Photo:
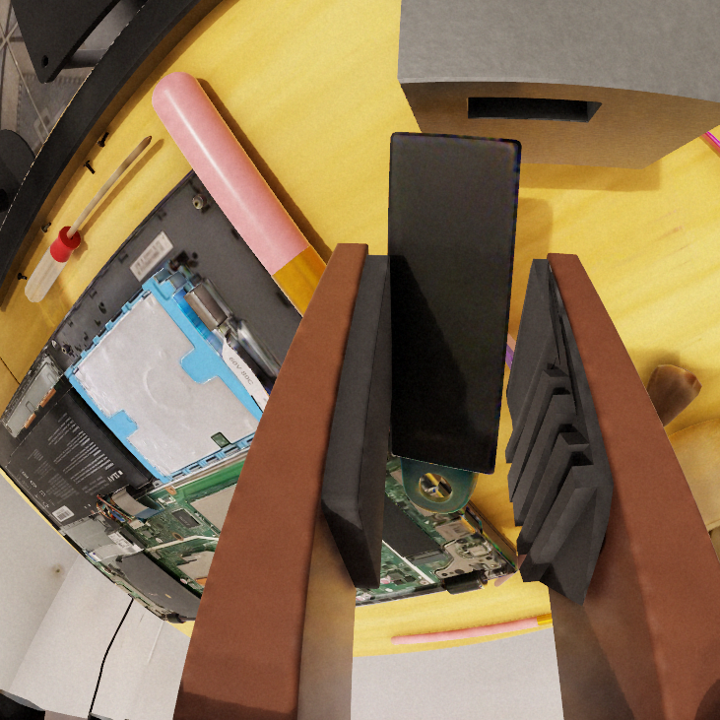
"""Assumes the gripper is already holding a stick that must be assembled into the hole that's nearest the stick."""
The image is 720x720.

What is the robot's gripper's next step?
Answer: Tilt the stick's rear end 4° right and 14° to the near side, pivoting on its leading end. Roll it 4° clockwise, as seen from its rear end. Shift the stick 10.6 mm right and 0.9 mm to the far side. Then slide it straight in.
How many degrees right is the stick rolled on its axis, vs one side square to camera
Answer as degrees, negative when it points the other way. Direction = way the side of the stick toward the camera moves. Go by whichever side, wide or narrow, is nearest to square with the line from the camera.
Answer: -7
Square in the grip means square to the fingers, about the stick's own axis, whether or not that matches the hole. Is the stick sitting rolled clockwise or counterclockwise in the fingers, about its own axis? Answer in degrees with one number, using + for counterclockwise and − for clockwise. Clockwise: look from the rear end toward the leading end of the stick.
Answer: +10
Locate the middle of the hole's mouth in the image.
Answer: (532,109)
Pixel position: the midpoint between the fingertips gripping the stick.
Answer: (452,326)
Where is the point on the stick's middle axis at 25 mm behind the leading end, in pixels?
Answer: (448,299)
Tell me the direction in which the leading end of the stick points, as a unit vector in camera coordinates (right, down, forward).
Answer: [0.07, -0.93, -0.35]
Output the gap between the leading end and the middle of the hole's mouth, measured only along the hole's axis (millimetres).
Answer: 4.3
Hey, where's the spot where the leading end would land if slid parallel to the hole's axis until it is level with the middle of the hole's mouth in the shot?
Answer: (459,107)
